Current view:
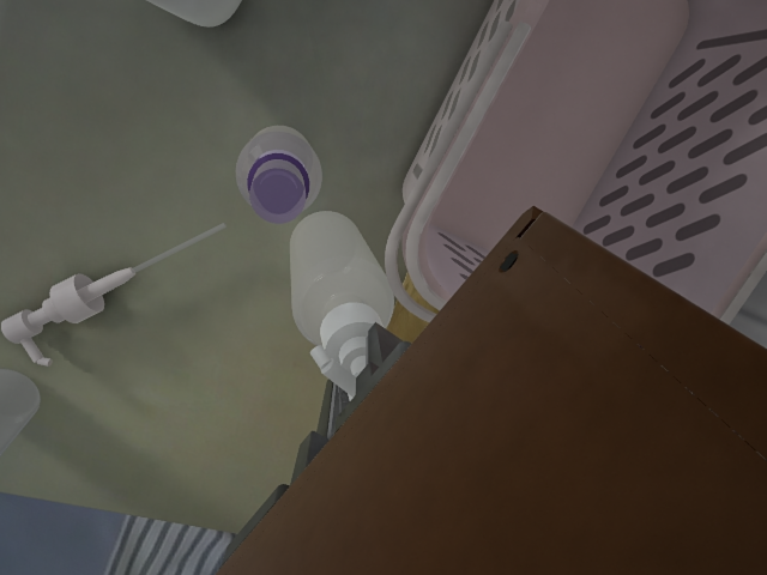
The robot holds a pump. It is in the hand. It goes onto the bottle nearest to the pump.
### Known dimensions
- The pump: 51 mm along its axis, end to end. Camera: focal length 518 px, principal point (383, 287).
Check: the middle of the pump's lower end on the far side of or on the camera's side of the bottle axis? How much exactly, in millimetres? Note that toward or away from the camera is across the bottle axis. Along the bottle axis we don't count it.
far side, 1.8 mm
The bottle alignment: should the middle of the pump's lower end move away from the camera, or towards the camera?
towards
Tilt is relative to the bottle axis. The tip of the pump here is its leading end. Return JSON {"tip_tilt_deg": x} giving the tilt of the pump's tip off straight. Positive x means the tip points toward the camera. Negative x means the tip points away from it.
{"tip_tilt_deg": 7}
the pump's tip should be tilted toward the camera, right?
no
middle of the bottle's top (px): (347, 315)
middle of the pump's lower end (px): (350, 328)
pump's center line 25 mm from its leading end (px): (361, 363)
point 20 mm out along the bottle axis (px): (353, 335)
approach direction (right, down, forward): [-0.18, -0.32, 0.93]
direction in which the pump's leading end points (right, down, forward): [-0.20, -0.43, 0.88]
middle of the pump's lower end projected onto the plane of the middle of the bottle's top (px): (348, 319)
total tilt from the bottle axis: 7°
